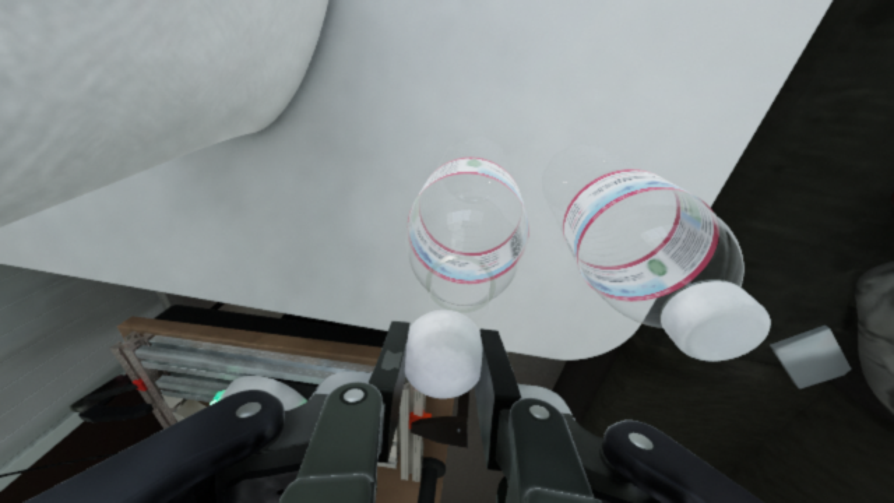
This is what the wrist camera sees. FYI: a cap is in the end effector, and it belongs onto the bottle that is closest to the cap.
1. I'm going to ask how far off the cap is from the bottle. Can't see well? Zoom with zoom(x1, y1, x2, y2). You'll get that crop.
zoom(380, 240, 540, 400)
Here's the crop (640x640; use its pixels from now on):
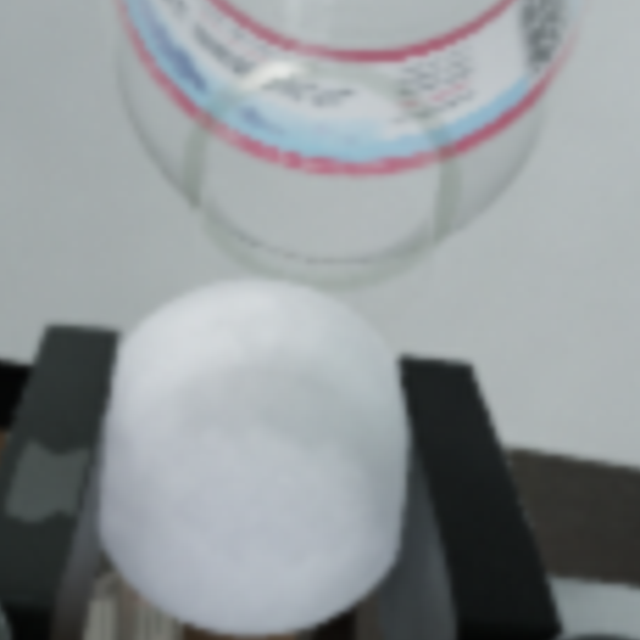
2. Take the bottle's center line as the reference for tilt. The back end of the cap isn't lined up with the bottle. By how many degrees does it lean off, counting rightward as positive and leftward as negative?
+5°
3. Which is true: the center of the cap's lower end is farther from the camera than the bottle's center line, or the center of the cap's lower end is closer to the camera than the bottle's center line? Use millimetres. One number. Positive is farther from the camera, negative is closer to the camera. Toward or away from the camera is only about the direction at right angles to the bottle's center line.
+14.1
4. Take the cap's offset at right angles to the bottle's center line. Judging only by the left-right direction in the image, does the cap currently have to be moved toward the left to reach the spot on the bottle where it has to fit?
No
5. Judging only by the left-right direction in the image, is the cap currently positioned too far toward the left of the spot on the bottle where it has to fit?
Yes
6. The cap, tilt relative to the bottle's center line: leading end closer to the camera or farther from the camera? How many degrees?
farther, 19°
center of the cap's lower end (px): (254, 424)
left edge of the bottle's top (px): (190, 231)
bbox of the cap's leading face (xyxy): [99, 277, 408, 564]
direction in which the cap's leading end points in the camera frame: [-0.01, -0.19, 0.98]
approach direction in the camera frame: [0.11, -0.49, 0.87]
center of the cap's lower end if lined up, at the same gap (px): (304, 313)
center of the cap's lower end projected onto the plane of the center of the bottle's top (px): (264, 357)
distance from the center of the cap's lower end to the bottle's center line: 14.4 mm
